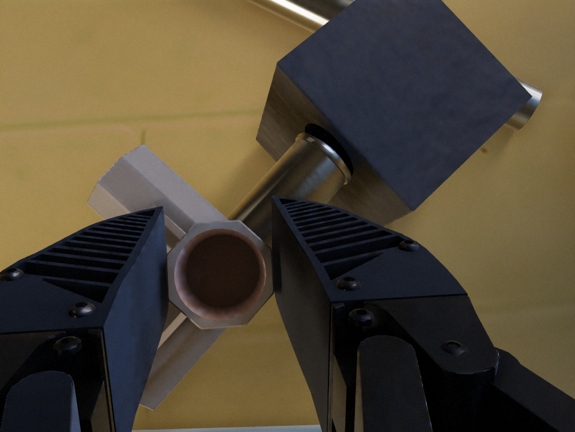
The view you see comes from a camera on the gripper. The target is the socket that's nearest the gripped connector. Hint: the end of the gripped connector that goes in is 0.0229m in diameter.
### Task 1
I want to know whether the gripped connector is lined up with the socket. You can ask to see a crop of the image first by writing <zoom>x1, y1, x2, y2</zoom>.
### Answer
<zoom>140, 70, 450, 380</zoom>
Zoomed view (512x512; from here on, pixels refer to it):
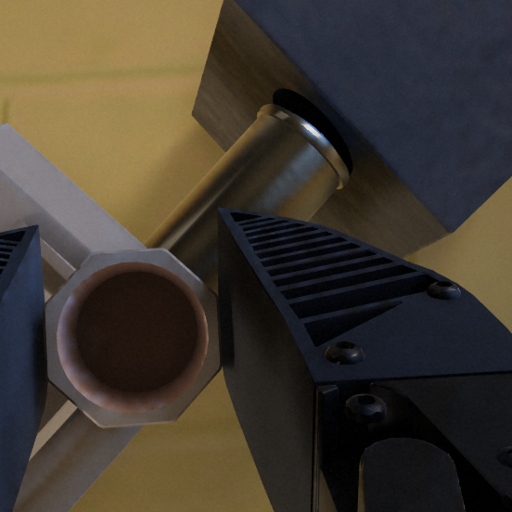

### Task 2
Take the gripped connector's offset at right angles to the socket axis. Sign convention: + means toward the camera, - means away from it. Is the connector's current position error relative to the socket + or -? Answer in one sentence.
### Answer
The error is +.

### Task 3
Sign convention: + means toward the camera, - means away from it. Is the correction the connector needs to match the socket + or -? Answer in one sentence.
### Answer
The correction is -.

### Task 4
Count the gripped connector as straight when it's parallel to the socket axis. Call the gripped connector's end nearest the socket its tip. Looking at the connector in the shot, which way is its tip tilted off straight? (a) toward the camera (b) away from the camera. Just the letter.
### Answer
a

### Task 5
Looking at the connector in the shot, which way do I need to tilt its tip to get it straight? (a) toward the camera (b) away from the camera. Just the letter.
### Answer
b

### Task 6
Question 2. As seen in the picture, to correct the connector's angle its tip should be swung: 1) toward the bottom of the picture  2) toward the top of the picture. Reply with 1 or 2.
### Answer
1

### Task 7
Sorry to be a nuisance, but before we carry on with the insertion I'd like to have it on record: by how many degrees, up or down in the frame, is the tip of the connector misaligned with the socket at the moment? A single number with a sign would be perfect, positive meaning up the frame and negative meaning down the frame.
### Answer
+7°
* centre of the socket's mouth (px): [311, 134]
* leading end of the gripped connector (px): [315, 133]
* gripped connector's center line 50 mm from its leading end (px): [147, 319]
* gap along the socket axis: 3 mm
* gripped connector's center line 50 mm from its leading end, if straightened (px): [127, 297]
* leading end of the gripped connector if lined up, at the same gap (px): [302, 141]
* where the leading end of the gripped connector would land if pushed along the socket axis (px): [324, 125]
